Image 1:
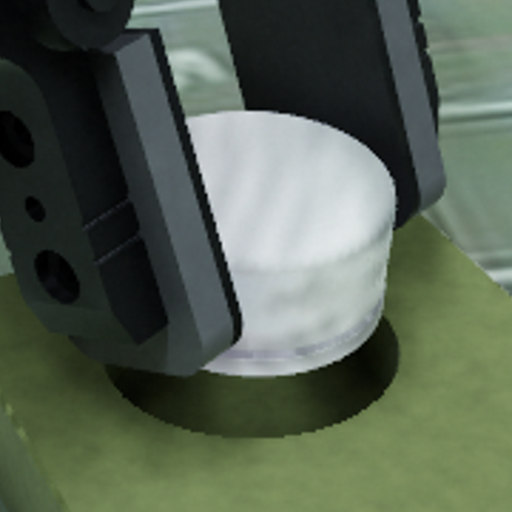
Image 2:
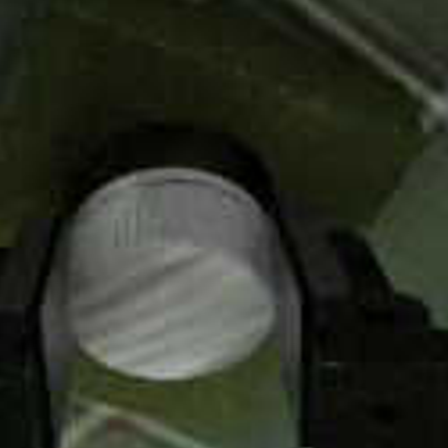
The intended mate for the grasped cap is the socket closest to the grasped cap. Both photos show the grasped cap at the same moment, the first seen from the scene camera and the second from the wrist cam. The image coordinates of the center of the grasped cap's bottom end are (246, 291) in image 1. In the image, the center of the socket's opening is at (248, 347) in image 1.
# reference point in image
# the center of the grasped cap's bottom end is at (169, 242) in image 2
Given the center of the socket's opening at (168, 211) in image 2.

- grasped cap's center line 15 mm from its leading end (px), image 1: (254, 187)
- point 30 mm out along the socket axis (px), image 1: (248, 129)
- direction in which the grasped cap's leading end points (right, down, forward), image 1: [0.06, 0.80, 0.60]
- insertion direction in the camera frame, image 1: [0.11, 0.84, 0.54]
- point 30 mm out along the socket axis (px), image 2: (176, 341)
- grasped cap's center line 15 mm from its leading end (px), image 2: (172, 313)
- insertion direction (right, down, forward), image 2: [-0.03, -0.51, 0.86]
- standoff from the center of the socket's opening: 8.2 mm
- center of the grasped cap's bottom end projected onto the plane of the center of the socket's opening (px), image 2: (167, 210)
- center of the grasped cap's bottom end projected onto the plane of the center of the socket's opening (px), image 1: (246, 347)
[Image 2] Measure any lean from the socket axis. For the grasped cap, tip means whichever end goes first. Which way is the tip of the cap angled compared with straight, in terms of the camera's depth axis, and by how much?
Toward the camera, 5°
